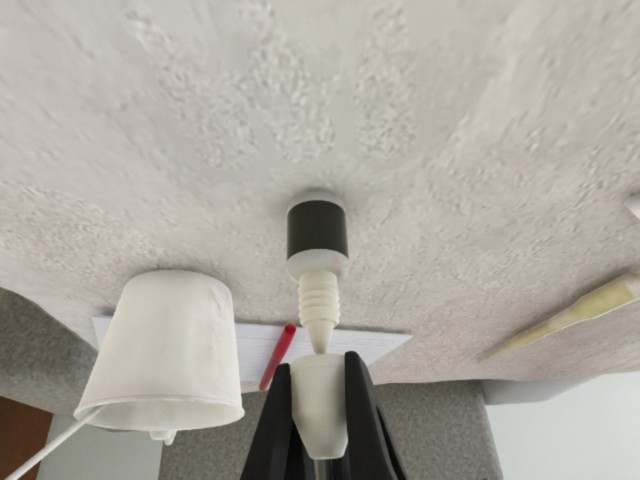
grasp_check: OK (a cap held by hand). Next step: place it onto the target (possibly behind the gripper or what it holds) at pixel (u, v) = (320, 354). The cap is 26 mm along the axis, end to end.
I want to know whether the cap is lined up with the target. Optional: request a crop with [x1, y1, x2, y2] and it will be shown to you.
[220, 310, 390, 480]
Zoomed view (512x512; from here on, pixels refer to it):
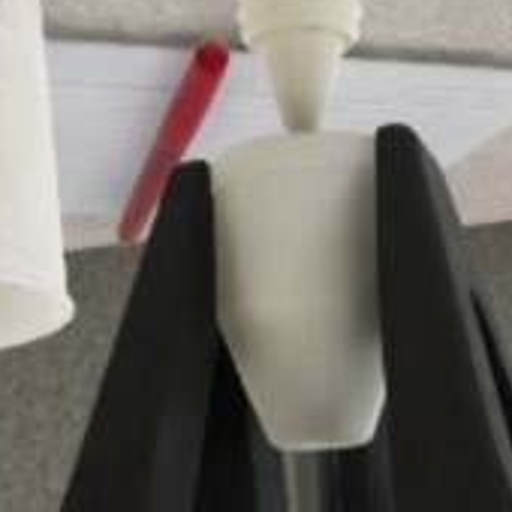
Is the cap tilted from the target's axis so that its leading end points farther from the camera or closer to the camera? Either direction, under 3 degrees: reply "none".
none
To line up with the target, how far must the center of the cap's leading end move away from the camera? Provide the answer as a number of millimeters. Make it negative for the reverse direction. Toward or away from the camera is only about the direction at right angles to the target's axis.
2
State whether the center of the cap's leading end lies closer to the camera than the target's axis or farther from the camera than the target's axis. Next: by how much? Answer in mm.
closer, 2 mm
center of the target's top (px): (303, 132)
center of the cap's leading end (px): (306, 159)
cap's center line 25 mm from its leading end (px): (321, 437)
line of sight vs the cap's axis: 74.6 degrees
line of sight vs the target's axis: 72.8 degrees
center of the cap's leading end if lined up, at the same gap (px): (305, 164)
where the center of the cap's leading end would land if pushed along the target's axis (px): (304, 127)
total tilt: 0.8 degrees
